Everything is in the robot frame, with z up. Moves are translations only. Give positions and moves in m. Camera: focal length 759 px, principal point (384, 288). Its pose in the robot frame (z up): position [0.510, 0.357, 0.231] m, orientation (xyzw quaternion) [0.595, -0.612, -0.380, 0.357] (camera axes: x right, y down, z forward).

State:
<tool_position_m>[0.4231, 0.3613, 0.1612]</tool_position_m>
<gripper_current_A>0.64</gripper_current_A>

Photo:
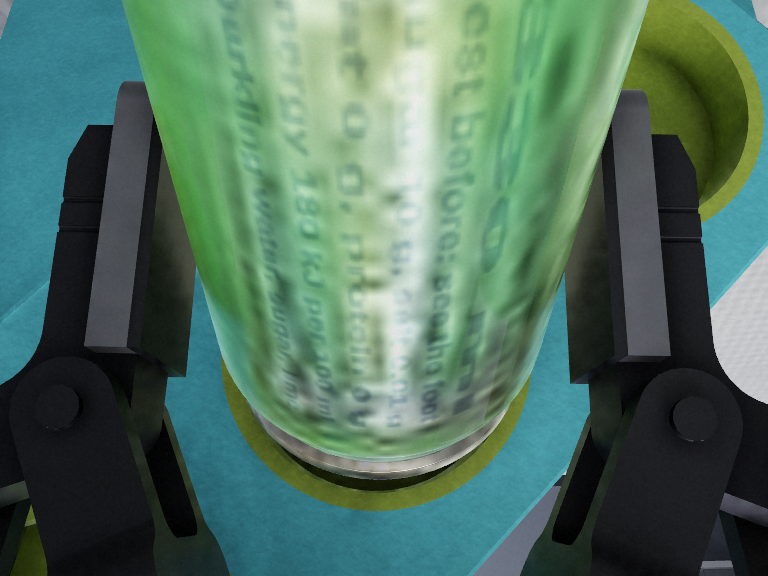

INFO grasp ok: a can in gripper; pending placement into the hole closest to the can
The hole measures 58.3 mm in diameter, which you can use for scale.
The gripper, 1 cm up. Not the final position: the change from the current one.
[0.0000, 0.0000, 0.0100]

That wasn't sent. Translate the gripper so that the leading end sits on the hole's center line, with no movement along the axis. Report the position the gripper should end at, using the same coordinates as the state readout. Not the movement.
[0.4237, 0.3616, 0.1588]
